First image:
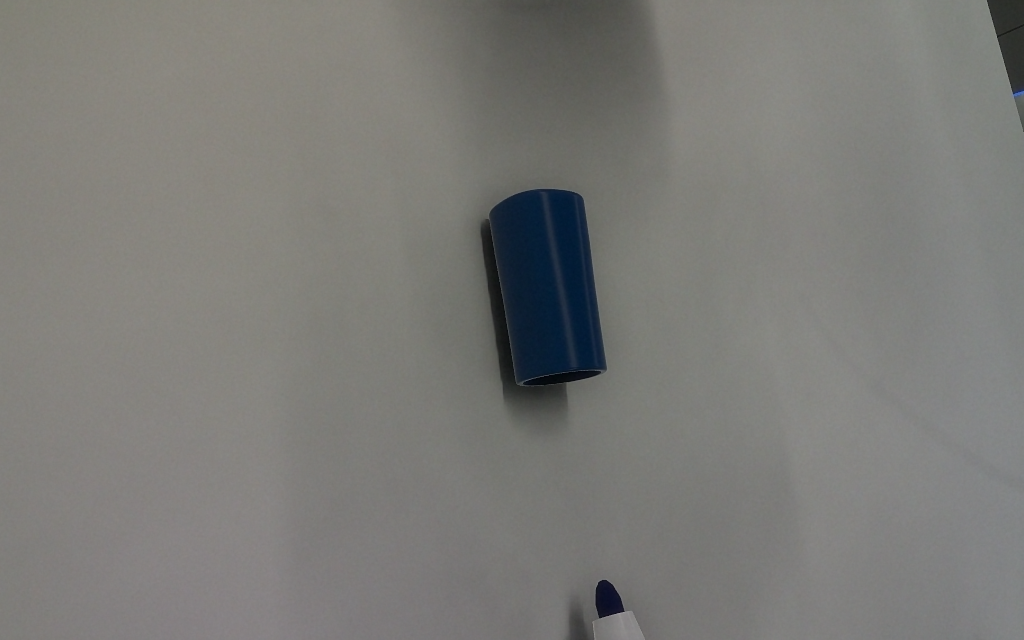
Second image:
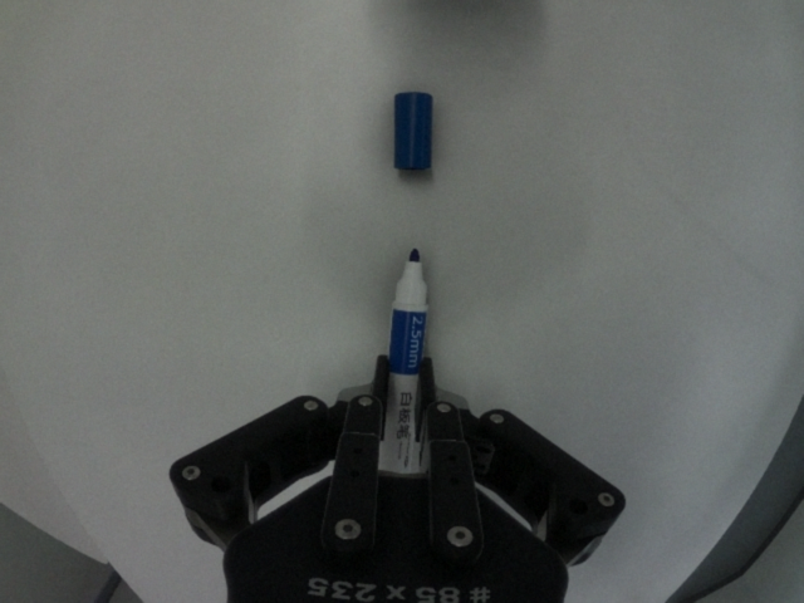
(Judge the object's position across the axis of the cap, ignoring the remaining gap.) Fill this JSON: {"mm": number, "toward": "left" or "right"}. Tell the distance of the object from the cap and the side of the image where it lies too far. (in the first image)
{"mm": 1.6, "toward": "right"}
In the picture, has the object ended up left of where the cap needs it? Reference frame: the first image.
No
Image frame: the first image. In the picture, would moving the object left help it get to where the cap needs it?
Yes
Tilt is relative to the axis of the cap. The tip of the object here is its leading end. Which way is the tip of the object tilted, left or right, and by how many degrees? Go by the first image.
Left, 7 degrees
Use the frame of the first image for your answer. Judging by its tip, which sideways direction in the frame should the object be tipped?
Right
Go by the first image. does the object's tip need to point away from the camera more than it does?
no
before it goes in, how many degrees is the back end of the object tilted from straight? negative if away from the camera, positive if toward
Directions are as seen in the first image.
+13°
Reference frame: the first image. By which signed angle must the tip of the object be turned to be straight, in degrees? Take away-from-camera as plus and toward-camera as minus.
-13°
